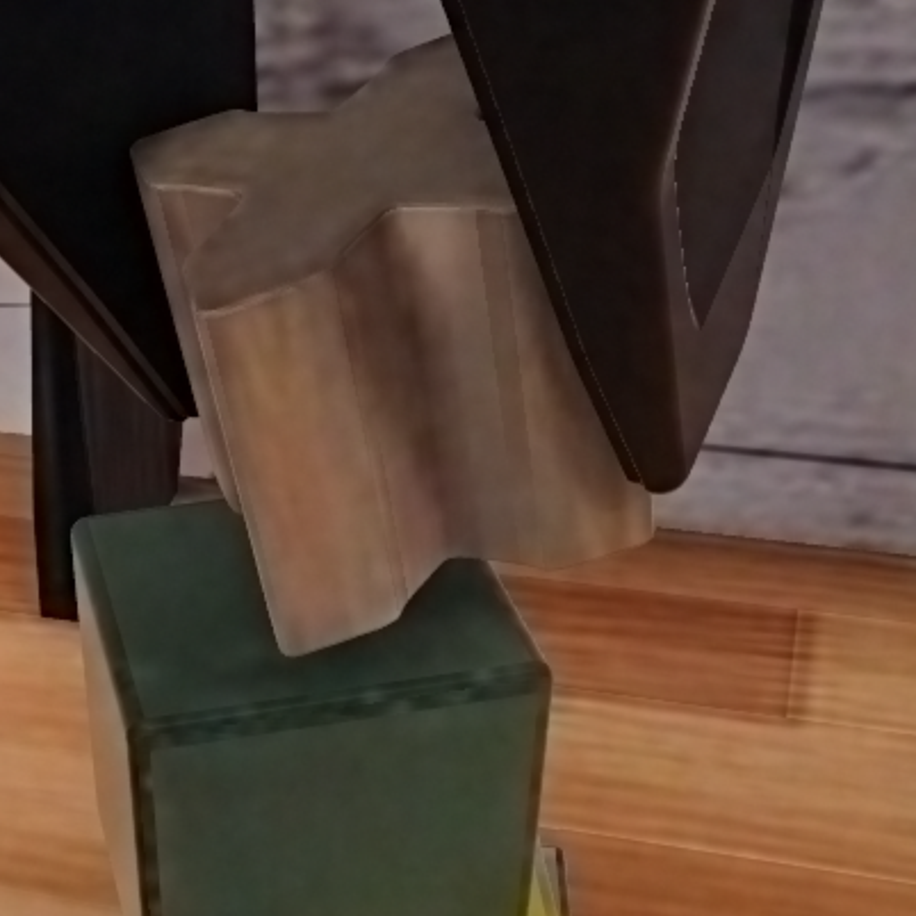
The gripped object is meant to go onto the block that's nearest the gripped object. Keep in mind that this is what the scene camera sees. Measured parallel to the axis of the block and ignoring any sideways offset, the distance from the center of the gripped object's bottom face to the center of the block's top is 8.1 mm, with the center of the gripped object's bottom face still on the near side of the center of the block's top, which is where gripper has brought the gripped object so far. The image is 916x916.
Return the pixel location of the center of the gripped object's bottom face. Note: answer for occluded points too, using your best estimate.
(421, 502)
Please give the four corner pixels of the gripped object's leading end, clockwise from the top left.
(207, 469), (540, 358), (669, 540), (285, 664)
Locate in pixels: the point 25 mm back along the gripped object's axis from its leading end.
(359, 153)
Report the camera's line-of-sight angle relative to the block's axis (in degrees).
57°
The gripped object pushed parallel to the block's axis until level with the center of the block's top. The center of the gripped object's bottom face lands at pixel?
(415, 603)
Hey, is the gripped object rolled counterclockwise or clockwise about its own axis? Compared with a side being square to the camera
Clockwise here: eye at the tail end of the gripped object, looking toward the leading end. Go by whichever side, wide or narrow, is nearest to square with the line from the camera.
Counterclockwise
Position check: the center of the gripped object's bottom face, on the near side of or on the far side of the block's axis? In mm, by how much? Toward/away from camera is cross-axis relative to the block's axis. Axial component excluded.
Near side, 2.1 mm
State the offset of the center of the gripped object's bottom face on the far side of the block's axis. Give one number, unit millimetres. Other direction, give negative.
-2.1
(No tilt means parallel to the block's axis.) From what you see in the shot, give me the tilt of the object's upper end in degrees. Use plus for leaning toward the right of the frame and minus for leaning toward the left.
-11°
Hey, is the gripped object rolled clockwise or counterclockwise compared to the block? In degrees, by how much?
Counterclockwise, 1°
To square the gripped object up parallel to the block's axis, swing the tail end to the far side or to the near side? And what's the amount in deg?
Far side, 5°
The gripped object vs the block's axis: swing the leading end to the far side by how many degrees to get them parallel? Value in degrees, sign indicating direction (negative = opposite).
-5
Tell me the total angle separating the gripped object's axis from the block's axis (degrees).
12°
